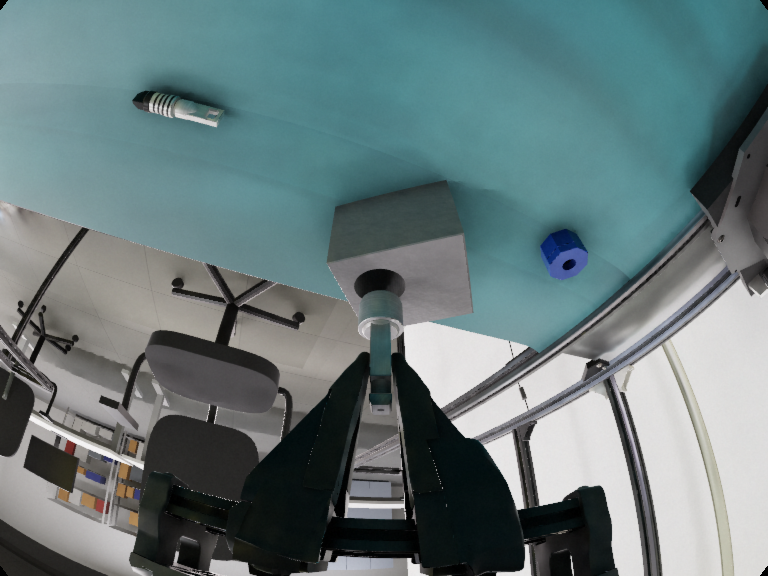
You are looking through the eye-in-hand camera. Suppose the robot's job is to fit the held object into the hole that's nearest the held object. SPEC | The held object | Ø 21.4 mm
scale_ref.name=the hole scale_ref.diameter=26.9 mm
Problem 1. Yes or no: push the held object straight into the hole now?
Yes. It's lined up and straight, so guide it straight in.
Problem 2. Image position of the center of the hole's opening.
(379, 287)
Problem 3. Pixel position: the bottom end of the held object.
(380, 302)
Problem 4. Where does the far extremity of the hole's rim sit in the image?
(380, 303)
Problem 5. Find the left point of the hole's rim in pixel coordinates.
(354, 287)
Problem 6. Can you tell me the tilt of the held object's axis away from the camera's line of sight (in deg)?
52
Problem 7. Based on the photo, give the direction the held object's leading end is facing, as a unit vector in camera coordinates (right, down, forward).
[-0.01, -0.76, 0.65]
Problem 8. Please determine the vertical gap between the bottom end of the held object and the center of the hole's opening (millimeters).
10.5
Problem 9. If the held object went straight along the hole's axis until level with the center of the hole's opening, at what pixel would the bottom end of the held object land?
(380, 286)
